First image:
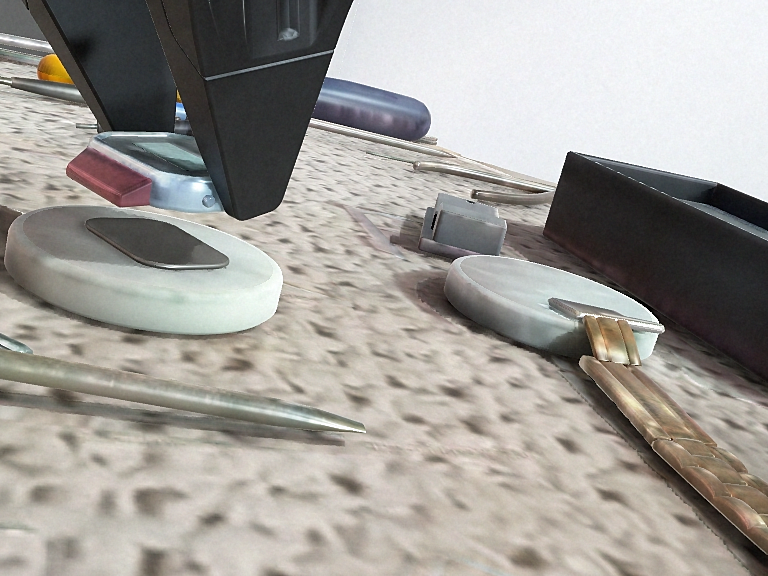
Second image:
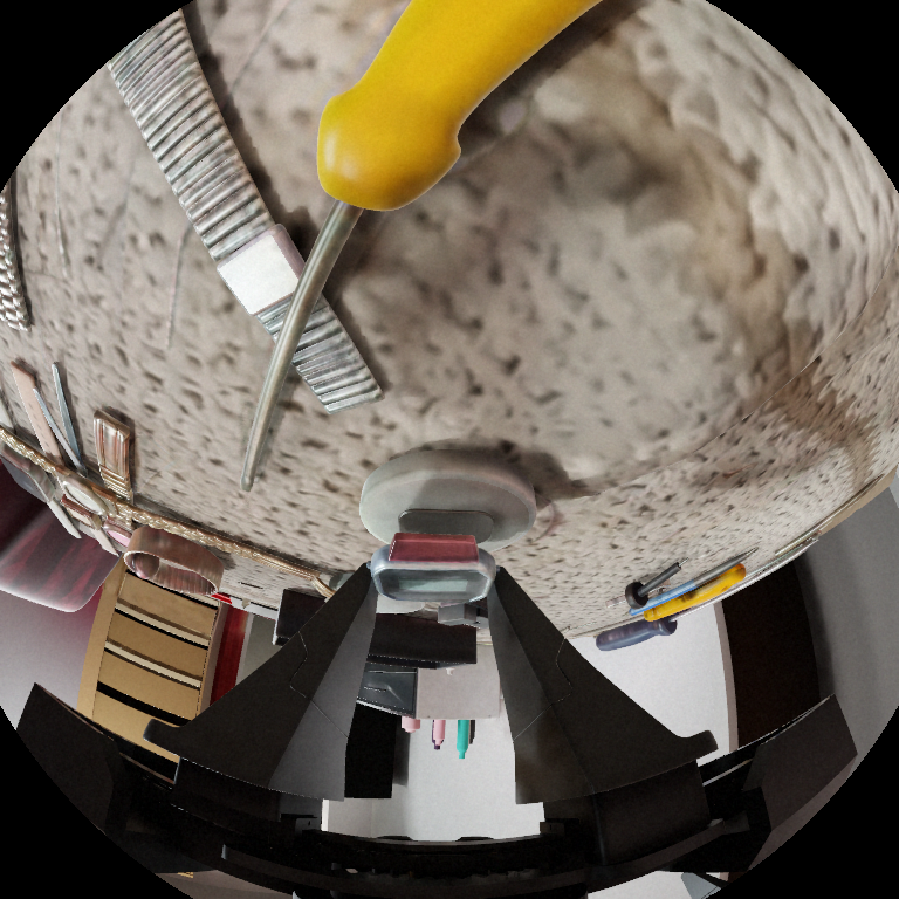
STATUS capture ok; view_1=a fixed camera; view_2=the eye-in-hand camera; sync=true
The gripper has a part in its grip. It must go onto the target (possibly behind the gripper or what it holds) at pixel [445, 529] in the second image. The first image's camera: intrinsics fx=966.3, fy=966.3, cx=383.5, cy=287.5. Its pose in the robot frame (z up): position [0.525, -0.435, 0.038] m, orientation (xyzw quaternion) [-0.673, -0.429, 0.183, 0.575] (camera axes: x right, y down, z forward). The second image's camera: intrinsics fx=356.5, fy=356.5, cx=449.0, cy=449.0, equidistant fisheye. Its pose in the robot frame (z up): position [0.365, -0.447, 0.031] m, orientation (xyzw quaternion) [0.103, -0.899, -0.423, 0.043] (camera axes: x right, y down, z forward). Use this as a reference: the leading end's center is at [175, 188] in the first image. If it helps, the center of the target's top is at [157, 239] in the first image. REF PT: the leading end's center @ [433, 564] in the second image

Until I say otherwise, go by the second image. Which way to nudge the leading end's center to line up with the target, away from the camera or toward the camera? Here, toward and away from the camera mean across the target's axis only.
Away
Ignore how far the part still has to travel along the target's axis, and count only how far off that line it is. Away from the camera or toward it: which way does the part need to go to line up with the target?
away
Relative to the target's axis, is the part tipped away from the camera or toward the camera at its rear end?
Toward
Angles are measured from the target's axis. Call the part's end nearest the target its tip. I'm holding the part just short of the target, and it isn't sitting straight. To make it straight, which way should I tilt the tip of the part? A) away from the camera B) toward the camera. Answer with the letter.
B
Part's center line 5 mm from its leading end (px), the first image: [178, 165]
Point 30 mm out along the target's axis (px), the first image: [184, 99]
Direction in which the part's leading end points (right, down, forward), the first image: [-0.19, 0.93, 0.33]
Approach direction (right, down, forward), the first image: [-0.25, 0.93, 0.27]
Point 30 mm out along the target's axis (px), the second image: [444, 622]
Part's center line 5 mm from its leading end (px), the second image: [433, 579]
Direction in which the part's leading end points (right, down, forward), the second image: [0.00, -0.72, 0.69]
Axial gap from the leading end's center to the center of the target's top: 12 mm
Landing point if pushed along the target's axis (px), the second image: [434, 528]
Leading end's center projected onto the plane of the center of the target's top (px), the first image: [164, 245]
